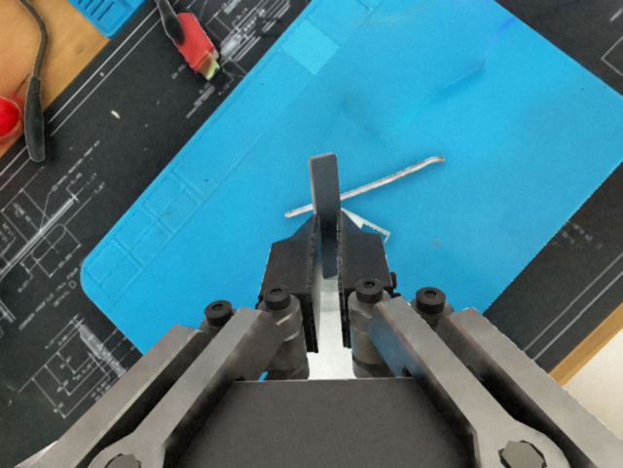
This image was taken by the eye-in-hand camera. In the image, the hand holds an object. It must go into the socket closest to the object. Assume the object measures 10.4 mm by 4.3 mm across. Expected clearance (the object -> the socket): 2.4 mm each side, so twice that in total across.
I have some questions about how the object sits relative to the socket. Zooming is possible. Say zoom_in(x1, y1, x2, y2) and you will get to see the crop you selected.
zoom_in(220, 150, 370, 300)
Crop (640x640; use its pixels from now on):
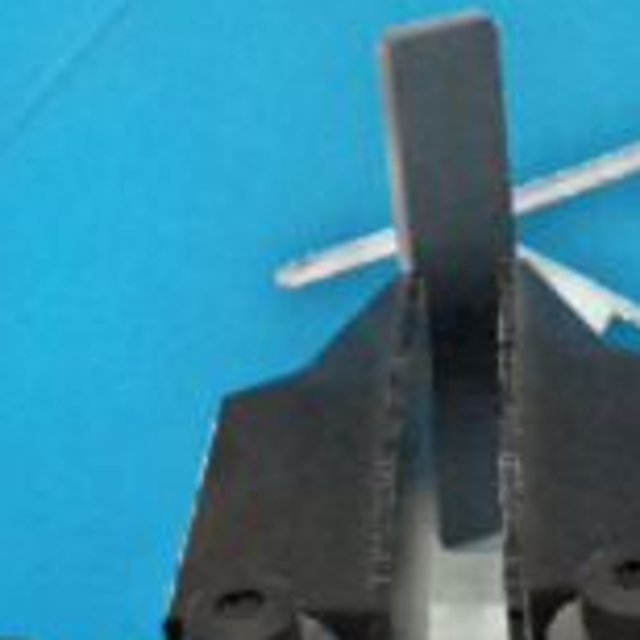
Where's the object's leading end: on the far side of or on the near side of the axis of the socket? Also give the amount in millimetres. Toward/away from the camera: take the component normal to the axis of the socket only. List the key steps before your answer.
Leading end at (484, 528), socket at (458, 577)
Gap along the axis ≈ 2.4 mm
Pushed straight in, it lands at (484, 549)
Its miss has a component of 27.1 px to the far side
Scale that way ≈ 5.59 px/mm
Offset = 27.1 / 5.59 = 4.8 mm
Answer: 4.8 mm to the far side
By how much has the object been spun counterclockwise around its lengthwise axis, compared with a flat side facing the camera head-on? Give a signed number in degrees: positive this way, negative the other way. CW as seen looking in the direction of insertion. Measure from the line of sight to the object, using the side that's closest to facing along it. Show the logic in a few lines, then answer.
Across its leading end, its midline runs from (433, 542) to (533, 514)
Square to the camera, that would run from (430, 533) to (537, 523)
So it's rolled about 20° counterclockwise
Answer: +20
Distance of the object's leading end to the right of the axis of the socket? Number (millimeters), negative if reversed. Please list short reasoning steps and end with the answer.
Leading end at (484, 528), socket at (458, 577)
Gap along the axis ≈ 2.4 mm
Pushed straight in, it lands at (484, 549)
Its miss has a component of 27.0 px right
Scale that way ≈ 10.51 px/mm
Offset = 27.0 / 10.51 = 2.6 mm
Answer: +2.6
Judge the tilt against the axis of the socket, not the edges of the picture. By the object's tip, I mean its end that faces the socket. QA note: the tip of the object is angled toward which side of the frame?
Right
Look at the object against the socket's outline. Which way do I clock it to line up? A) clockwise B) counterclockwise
A
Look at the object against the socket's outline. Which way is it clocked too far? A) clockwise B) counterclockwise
B
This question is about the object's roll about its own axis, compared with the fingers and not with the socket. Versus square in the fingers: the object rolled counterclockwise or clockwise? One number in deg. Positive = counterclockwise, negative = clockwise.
+23
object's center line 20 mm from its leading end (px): (464, 340)
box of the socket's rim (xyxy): [373, 551, 540, 605]
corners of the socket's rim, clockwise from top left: (384, 551), (540, 553), (537, 605), (373, 602)
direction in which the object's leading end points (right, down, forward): [0.11, 0.90, 0.43]
